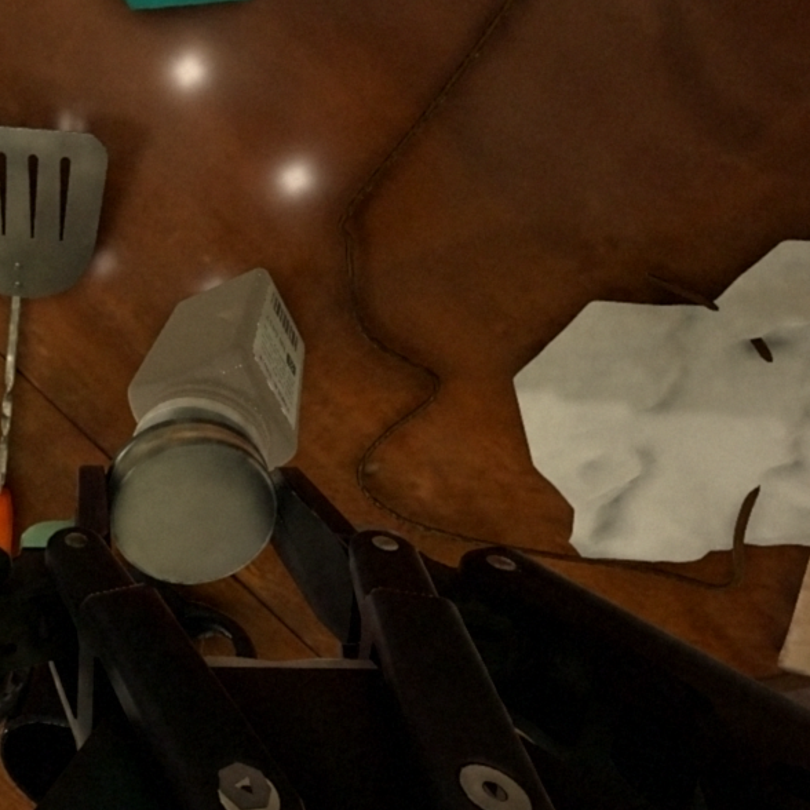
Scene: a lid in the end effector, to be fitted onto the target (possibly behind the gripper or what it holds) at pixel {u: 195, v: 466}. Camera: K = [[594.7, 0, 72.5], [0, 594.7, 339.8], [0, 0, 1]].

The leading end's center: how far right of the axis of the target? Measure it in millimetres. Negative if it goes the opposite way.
0

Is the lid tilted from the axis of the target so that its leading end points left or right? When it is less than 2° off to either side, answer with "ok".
left

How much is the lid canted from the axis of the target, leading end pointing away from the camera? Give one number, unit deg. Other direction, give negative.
10.1

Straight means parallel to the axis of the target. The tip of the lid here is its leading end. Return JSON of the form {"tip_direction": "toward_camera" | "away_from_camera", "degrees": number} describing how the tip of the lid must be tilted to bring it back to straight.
{"tip_direction": "toward_camera", "degrees": 10.1}

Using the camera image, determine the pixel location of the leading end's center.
(186, 490)

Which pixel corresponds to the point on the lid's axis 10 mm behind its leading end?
(192, 513)

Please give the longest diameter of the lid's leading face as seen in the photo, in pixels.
167

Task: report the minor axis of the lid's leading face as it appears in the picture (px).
143

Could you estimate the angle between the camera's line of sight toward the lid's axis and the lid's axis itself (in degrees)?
34.4

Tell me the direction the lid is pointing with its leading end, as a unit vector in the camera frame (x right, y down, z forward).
[0.01, -0.32, 0.95]

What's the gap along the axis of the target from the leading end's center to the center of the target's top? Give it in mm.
12 mm

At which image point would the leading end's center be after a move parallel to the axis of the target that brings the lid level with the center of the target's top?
(193, 465)

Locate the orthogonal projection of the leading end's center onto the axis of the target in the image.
(187, 491)
